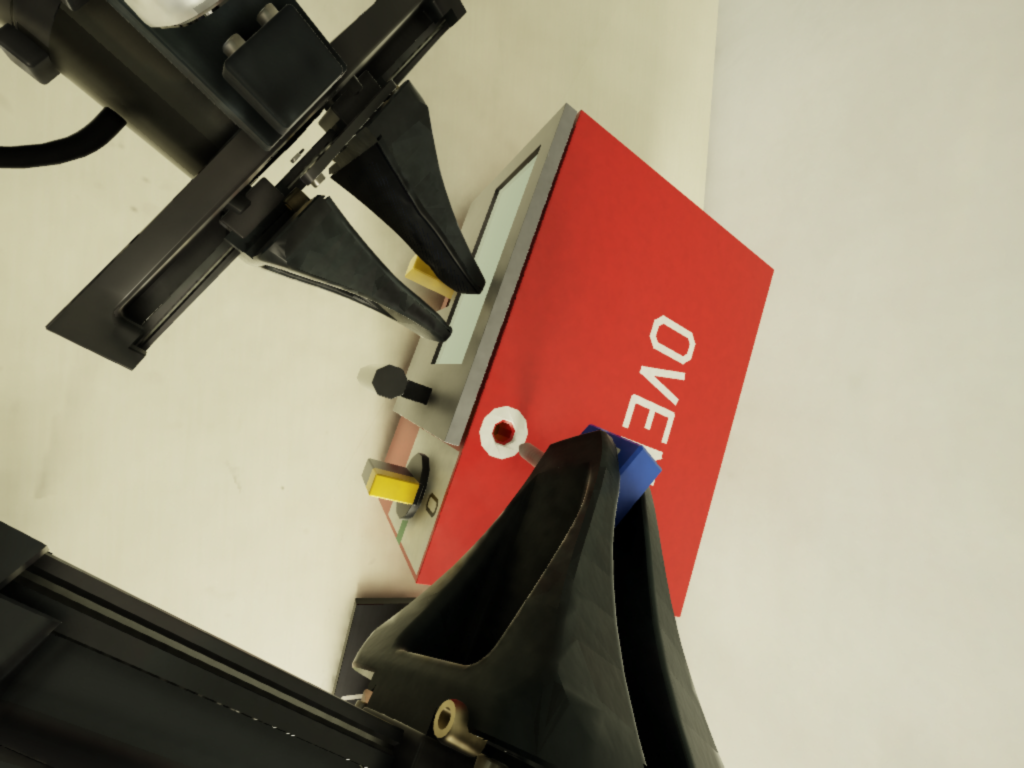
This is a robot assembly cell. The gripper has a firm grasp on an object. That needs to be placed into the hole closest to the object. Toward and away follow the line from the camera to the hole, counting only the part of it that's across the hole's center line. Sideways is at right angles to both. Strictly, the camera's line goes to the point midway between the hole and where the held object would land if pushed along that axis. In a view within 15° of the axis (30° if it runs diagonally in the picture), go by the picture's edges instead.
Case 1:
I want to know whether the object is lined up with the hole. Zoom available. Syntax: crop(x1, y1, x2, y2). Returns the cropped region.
crop(460, 410, 560, 510)
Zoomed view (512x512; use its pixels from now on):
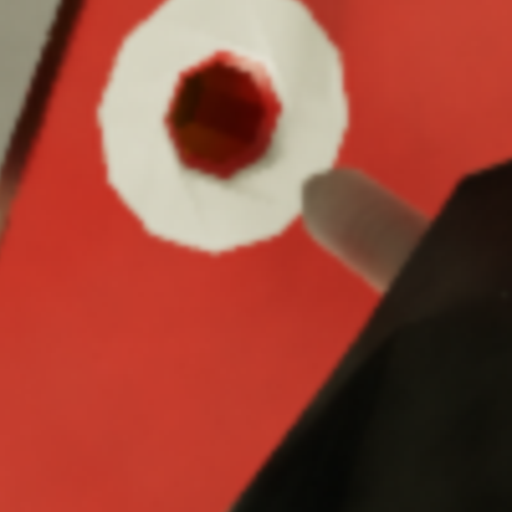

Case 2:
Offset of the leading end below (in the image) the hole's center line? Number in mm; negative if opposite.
3

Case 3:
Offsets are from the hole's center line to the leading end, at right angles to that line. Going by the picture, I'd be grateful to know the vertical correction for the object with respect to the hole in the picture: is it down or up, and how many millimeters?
Up, 3 mm

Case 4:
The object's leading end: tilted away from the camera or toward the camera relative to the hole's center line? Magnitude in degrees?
Away, 2°

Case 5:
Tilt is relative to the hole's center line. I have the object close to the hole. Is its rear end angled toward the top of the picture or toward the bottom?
Bottom
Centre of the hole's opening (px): (227, 115)
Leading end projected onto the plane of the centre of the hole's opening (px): (294, 179)
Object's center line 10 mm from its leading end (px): (368, 227)

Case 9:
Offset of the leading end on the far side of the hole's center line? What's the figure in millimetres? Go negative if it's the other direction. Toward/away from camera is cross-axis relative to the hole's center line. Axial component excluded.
7

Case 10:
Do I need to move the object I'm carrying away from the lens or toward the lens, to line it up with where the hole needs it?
I need to move it toward the lens.
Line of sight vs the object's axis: 29°
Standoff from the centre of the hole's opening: 3 mm
